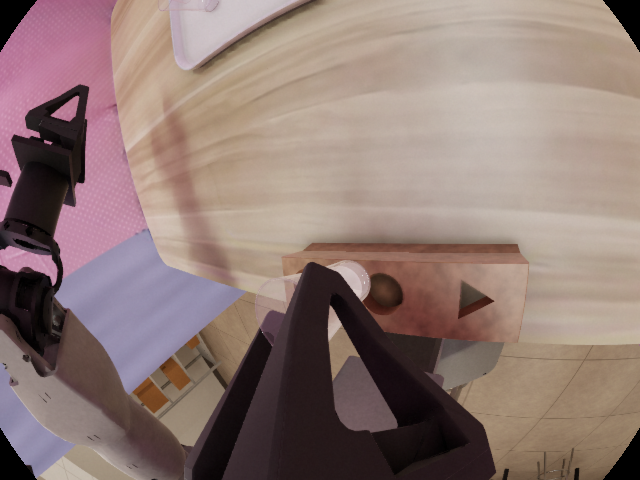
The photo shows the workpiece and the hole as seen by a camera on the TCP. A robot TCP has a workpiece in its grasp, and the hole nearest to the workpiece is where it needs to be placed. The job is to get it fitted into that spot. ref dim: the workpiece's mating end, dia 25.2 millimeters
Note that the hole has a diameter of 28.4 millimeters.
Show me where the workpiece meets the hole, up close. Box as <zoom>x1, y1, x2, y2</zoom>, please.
<zoom>290, 180, 450, 340</zoom>
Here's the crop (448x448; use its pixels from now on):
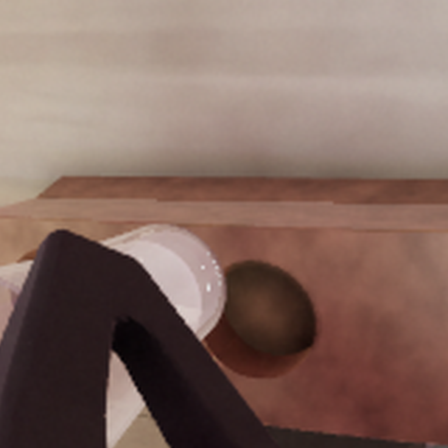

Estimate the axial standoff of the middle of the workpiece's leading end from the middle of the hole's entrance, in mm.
27

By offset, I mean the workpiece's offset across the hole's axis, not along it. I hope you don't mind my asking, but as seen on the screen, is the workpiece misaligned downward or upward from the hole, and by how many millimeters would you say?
Upward, 16 mm

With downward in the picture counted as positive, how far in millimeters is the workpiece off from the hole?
-16 mm

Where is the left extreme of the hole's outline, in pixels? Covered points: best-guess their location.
(198, 310)

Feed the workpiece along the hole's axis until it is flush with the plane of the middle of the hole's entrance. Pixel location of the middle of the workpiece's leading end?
(222, 249)

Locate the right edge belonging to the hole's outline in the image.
(315, 332)

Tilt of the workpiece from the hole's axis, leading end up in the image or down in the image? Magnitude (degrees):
0°

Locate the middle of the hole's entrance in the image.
(255, 321)

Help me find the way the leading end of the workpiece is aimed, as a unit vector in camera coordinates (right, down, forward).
[0.52, -0.14, 0.84]

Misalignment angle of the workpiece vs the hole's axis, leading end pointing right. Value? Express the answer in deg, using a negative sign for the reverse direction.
-2

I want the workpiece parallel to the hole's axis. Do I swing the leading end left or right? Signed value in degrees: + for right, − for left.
2

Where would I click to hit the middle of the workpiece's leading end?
(170, 283)
